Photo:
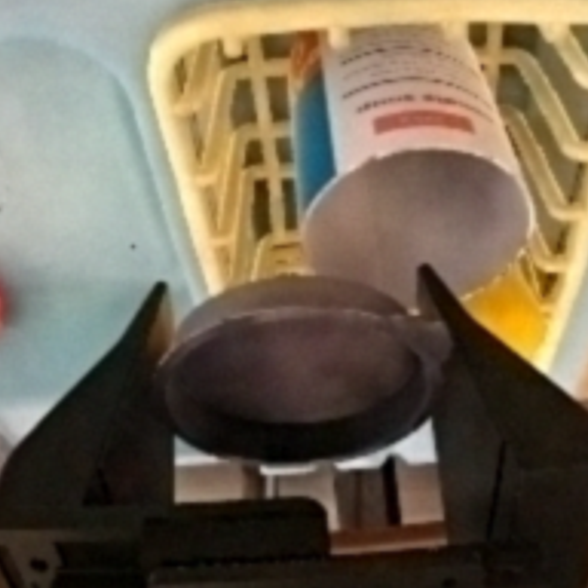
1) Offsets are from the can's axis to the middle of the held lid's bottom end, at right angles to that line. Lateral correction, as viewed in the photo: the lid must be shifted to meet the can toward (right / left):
Right
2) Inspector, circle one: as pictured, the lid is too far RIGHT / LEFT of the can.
Left
